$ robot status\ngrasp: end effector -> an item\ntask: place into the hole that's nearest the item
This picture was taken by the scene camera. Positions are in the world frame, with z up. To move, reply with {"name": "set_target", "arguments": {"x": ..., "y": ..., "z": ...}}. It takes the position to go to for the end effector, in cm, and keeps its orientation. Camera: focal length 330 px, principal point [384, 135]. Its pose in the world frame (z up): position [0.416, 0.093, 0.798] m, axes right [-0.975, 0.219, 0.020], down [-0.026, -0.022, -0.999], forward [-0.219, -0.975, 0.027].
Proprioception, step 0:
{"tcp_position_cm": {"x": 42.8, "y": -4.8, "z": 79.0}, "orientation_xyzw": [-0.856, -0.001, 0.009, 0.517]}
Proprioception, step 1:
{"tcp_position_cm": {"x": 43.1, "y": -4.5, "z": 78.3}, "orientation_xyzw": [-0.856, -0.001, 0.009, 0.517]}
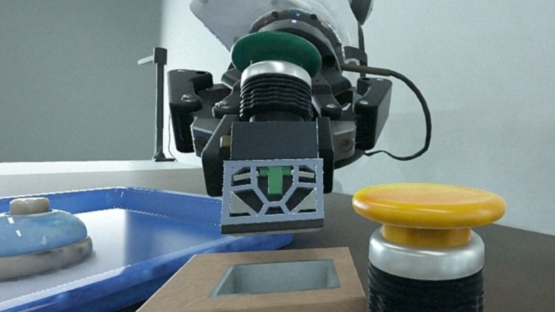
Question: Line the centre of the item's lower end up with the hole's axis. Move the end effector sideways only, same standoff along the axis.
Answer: {"name": "set_target", "arguments": {"x": 42.9, "y": -4.5, "z": 78.3}}
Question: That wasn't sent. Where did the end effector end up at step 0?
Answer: {"x": 42.8, "y": -4.8, "z": 79.0}
